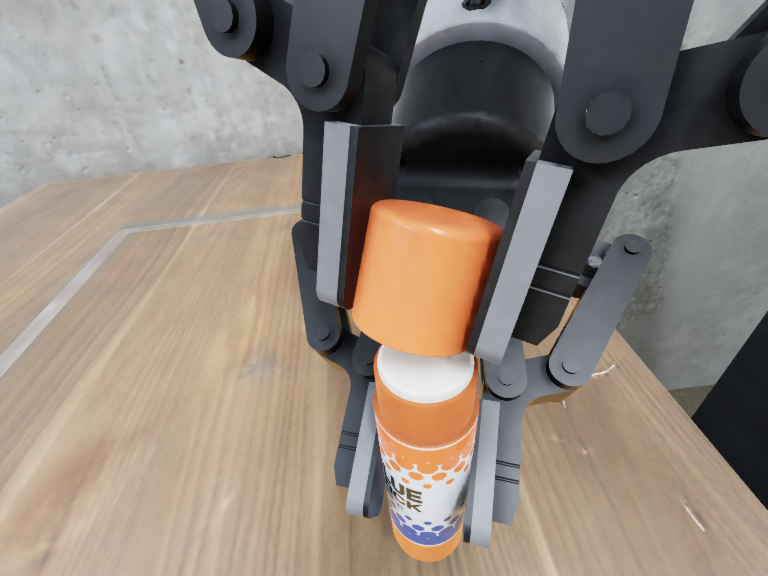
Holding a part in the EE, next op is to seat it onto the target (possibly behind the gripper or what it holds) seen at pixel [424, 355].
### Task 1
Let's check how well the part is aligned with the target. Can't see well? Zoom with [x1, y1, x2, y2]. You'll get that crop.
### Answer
[240, 190, 530, 480]
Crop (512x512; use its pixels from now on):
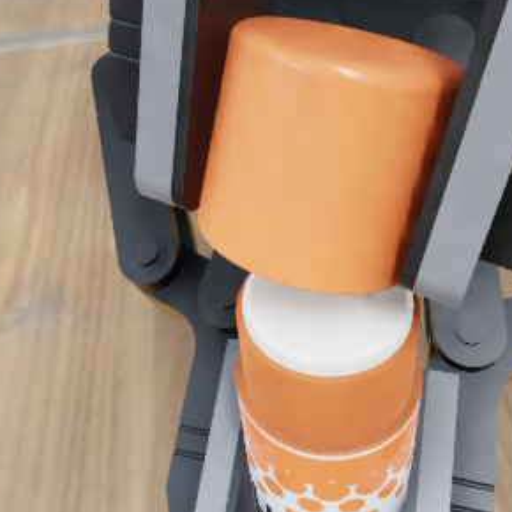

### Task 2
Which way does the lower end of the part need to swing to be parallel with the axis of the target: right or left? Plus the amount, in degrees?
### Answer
right, 15 degrees

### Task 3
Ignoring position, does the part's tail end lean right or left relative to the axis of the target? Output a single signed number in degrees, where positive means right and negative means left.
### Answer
15

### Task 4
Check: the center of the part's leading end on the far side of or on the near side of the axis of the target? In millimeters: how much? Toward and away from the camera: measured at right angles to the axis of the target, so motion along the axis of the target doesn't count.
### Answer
far side, 1.0 mm

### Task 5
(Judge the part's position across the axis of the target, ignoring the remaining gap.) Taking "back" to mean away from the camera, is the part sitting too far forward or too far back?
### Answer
too far back
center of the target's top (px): (325, 291)
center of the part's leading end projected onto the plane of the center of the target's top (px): (307, 286)
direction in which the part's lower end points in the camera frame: [-0.19, 0.91, 0.36]

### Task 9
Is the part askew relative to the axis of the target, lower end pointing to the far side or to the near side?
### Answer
near side

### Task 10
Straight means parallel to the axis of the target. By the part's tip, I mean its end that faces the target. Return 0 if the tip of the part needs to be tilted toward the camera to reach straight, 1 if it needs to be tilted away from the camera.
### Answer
1
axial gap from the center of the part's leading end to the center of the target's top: 9.5 mm
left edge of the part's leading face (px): (198, 213)
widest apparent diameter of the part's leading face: 220 px
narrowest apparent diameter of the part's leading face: 95 px
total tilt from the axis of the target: 22 degrees
